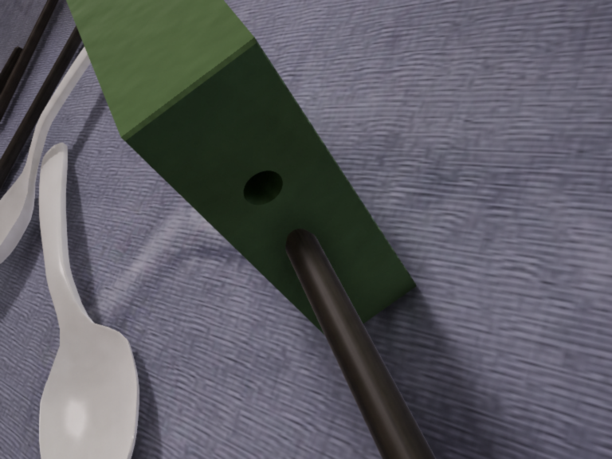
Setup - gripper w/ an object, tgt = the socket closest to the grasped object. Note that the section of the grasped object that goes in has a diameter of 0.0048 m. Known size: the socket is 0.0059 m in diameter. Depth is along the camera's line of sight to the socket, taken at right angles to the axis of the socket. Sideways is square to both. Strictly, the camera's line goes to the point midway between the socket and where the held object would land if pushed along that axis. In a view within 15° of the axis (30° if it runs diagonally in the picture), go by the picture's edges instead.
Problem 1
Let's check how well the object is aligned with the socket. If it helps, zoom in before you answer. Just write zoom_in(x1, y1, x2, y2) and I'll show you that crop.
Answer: zoom_in(170, 90, 460, 380)
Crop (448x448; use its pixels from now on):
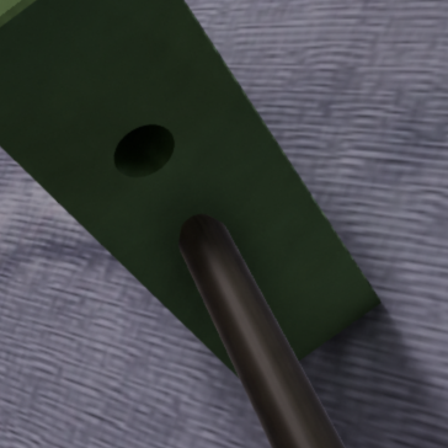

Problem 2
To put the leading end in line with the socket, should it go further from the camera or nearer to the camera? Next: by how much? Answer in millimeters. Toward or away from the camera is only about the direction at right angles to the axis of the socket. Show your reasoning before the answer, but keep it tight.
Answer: Leading end at (197, 227), socket at (144, 151)
Gap along the axis ≈ 9.1 mm
Pushed straight in, it lands at (158, 166)
Its miss has a component of 20.0 px further from the camera
Scale that way ≈ 7.82 px/mm
Offset = 20.0 / 7.82 = 2.6 mm
So: Nearer, 2.6 mm

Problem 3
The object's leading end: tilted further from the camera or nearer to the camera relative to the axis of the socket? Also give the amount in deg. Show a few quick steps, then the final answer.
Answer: If it were straight, the object would be seen about 48° from end-on
It's seen about 47° from end-on
Its back end leans 48 - 47 = 1° nearer to the camera, so its leading end points further from the camera
So: Further, 1°

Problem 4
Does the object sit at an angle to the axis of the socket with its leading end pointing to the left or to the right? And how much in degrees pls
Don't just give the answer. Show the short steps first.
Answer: Leading end at (197, 227)
20 mm back along its center line: (286, 404)
If it were straight, that would be at (304, 398)
The difference has a component of 18.7 px to the left
At about 13.55 px/mm, that's 18.7 / 13.55 = 1.4 mm
Its back end leans asin(1.4 / 20) = 4° that way, so its leading end points to the right
So: Right, 4°

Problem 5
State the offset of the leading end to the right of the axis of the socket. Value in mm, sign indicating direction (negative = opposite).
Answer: 0.4

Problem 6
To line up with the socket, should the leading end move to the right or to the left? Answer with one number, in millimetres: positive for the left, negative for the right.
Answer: 0.4
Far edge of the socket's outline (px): (156, 171)
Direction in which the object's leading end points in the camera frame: [-0.34, -0.64, 0.69]
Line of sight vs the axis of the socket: 43°
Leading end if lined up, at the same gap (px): (182, 213)
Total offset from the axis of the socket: 2.6 mm
